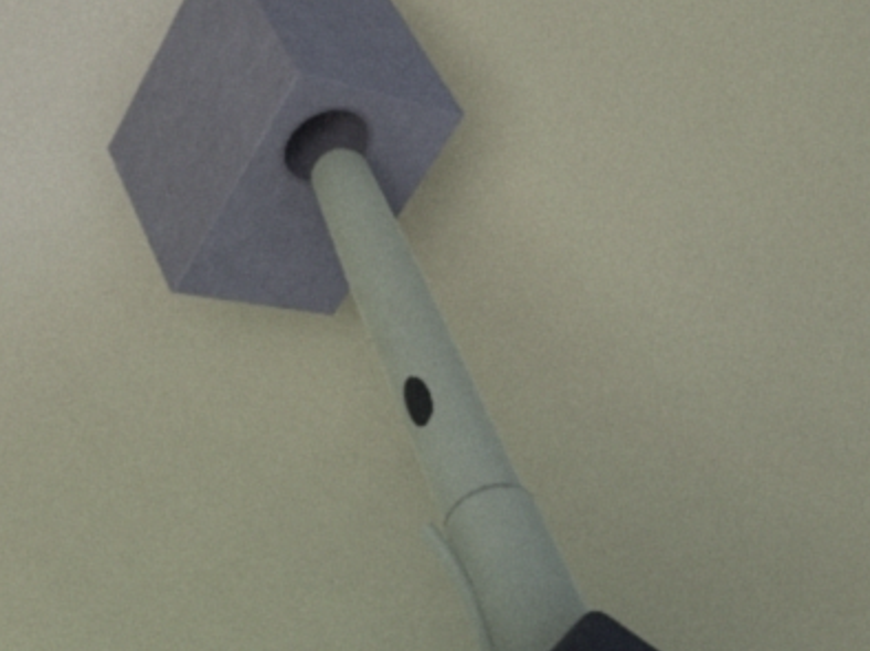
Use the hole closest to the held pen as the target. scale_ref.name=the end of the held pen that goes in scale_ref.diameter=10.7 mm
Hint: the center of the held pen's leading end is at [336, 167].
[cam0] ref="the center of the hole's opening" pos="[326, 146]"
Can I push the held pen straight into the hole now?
Not yet. Tilt the held pen's back end 4 degrees to the right and 9 degrees away from the viewer, pivoting on its leading end. Move the held pen 2.7 mm toward the viewer. Then guide it straight in.

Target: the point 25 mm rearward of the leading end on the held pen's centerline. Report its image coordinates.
[374, 254]

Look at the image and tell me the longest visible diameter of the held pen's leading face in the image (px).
55

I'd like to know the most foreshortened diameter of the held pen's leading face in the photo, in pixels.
44

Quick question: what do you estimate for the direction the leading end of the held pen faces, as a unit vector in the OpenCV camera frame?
[-0.28, -0.67, 0.69]

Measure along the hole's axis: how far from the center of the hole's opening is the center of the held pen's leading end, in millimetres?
2.9 mm

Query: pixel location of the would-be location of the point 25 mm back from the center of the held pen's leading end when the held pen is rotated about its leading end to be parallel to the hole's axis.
[391, 265]

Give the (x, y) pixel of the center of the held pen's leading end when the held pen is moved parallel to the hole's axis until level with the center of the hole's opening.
[330, 156]

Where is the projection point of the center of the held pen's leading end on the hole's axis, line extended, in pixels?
[332, 156]
